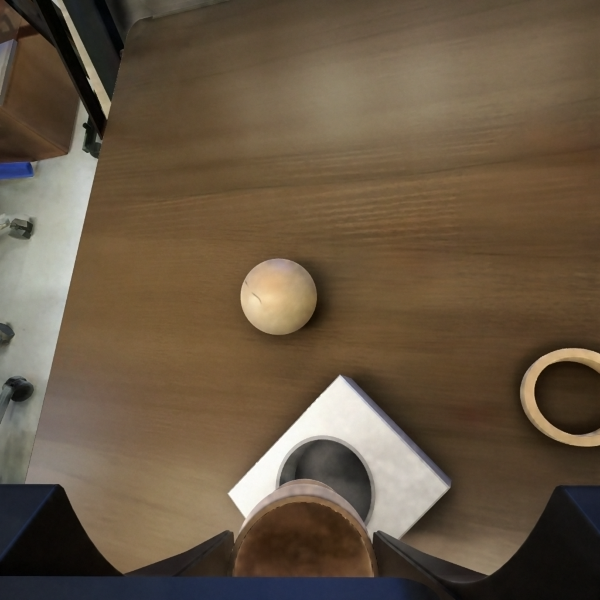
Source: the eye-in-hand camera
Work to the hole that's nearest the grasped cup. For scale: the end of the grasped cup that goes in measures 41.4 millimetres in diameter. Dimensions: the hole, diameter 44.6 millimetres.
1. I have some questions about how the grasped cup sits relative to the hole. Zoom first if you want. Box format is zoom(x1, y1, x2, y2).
zoom(150, 350, 400, 600)
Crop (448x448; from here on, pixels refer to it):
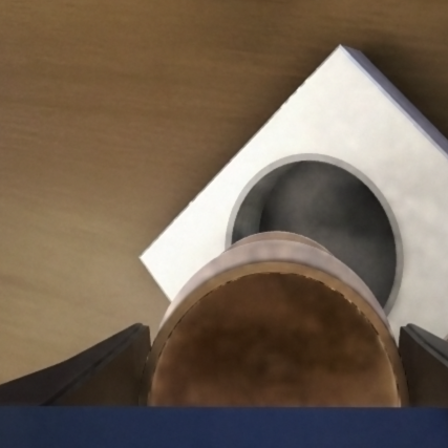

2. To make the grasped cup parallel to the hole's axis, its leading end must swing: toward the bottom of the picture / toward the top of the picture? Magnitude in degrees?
0°

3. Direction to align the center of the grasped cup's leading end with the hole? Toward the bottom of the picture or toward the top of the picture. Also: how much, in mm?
14.6 mm up

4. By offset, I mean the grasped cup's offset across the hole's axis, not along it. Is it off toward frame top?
No

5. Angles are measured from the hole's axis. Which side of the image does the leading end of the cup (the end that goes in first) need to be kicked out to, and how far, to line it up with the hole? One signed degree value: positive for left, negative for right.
-19°

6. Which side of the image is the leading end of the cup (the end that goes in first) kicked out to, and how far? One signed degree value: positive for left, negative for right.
19°

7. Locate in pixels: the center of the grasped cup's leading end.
[275, 322]

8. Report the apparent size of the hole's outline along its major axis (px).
188

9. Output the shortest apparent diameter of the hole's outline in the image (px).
163

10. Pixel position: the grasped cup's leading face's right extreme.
[361, 322]

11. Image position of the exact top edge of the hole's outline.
[309, 159]

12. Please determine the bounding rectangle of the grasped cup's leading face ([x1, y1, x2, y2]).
[190, 230, 361, 419]

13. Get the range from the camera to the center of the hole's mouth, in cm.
21.6 cm

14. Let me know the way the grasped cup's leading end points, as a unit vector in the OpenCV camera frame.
[0.01, 0.26, 0.97]

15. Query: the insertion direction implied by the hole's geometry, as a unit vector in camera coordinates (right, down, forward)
[0.34, 0.24, 0.91]

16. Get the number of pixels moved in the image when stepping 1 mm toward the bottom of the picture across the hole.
4.2

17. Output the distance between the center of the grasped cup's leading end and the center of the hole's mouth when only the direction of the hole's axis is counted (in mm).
11.3

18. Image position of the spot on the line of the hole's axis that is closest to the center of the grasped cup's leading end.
[297, 258]

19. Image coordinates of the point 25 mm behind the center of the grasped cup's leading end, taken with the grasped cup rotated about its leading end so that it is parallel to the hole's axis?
[236, 351]

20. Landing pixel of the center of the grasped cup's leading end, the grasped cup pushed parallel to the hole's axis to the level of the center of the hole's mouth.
[290, 311]
